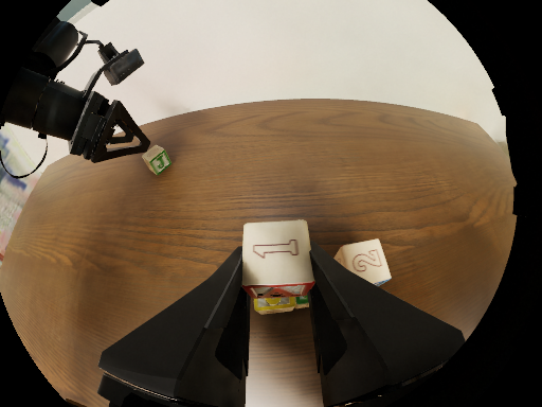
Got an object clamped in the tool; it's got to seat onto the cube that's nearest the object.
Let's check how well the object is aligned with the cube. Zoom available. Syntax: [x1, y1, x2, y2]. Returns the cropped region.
[220, 230, 330, 340]
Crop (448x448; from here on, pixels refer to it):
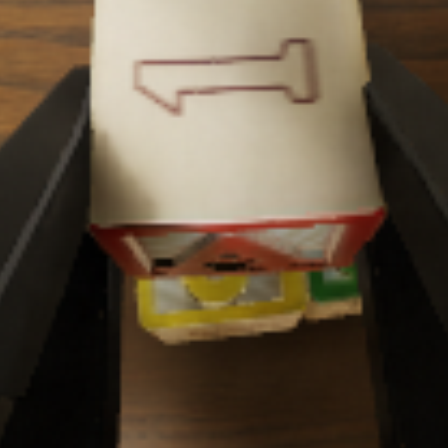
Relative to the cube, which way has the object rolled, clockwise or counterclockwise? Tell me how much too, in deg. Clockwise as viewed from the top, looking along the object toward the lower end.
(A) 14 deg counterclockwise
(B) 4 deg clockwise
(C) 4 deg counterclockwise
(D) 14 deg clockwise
B
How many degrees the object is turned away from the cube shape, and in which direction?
4° clockwise
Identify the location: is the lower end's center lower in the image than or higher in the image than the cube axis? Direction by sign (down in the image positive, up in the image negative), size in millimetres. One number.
-3
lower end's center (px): [235, 170]
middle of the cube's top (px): [215, 243]
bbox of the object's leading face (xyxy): [128, 66, 352, 279]
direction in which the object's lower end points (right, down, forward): [0.05, 0.61, 0.79]
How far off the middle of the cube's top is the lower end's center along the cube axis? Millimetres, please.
Can't tell exactly when looking along the axis: roughly 35 to 50 mm. A look from the side would help.
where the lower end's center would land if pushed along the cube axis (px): [239, 228]
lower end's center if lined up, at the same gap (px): [203, 189]
